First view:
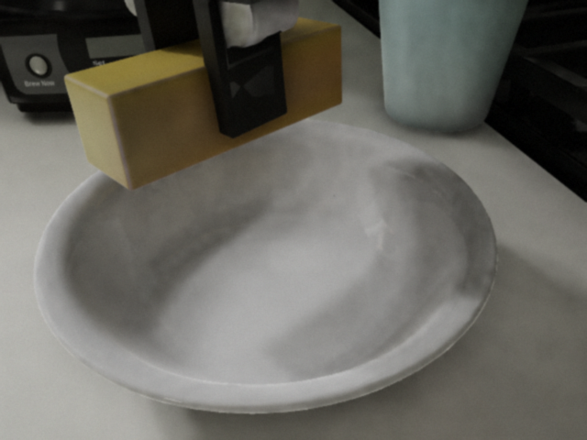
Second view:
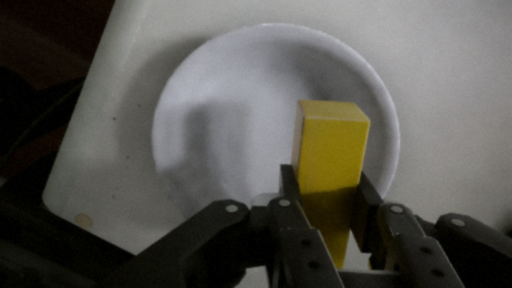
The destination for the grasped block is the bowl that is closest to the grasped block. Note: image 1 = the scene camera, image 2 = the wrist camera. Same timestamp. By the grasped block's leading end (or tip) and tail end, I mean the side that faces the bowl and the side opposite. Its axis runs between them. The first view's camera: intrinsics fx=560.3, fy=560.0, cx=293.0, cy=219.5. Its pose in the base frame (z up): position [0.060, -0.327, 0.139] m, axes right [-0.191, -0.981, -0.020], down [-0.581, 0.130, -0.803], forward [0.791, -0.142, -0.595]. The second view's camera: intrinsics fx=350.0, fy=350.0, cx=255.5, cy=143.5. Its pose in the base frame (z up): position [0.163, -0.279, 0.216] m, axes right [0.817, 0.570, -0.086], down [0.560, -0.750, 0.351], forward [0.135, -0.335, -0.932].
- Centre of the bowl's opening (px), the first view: (265, 217)
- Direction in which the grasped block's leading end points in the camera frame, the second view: [0.01, -0.37, 0.93]
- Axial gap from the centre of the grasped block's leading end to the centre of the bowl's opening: 19.9 mm
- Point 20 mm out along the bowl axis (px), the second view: (270, 168)

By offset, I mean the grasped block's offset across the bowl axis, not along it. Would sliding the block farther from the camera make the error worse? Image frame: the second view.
Yes

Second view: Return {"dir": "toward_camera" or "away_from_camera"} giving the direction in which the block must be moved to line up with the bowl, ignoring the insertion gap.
{"dir": "toward_camera"}
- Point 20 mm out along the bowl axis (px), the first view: (262, 162)
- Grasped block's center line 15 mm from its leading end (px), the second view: (320, 194)

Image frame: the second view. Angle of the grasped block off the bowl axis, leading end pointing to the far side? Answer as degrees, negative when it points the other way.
-1.5

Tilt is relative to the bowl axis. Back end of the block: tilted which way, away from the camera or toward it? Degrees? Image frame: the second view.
Away from the camera, 1.5°
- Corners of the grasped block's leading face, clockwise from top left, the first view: (87, 163), (291, 88), (343, 104), (131, 193)
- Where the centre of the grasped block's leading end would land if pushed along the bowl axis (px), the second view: (312, 163)
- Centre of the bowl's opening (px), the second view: (272, 153)
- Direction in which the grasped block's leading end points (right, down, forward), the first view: [0.06, 0.84, 0.54]
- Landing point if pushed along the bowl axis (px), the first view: (230, 184)
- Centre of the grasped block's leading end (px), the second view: (315, 179)

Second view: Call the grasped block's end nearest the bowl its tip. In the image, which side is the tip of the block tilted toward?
Left
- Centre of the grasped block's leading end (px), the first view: (225, 131)

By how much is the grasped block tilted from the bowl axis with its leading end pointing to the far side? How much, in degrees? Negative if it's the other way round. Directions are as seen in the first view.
-4.4

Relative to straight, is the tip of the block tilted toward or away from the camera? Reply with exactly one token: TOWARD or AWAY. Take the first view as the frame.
TOWARD
